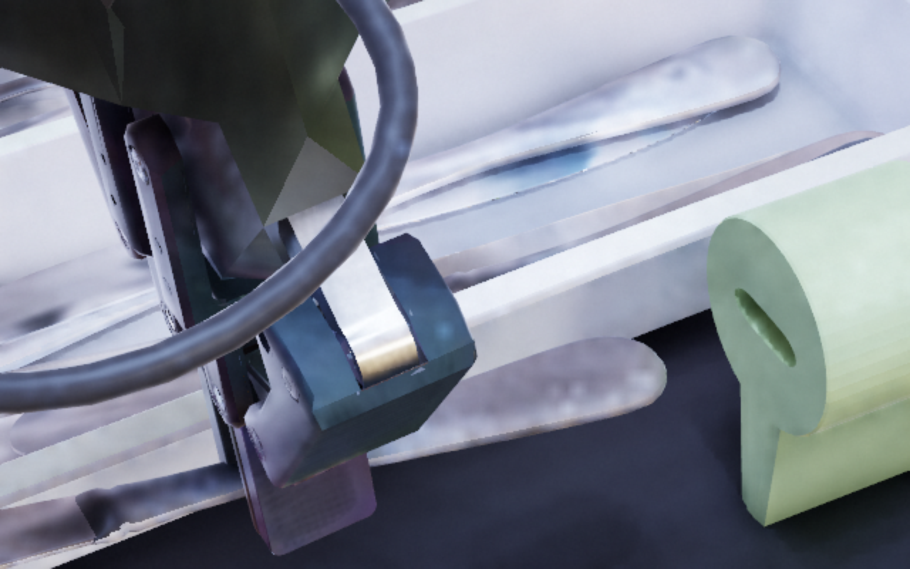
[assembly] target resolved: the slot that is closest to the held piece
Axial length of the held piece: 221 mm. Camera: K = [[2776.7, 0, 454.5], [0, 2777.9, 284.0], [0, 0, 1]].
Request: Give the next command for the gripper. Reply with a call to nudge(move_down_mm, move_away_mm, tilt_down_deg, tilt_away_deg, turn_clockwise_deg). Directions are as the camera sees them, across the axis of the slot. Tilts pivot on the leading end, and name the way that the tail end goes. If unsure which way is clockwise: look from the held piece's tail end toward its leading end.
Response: nudge(0.9, 1.2, 4, 5, 0)
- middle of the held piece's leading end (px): (659, 360)
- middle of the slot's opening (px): (764, 327)
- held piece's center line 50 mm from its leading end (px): (430, 424)
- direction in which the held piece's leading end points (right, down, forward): [0.89, -0.23, 0.40]
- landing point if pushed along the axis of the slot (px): (765, 321)
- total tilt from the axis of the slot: 6°
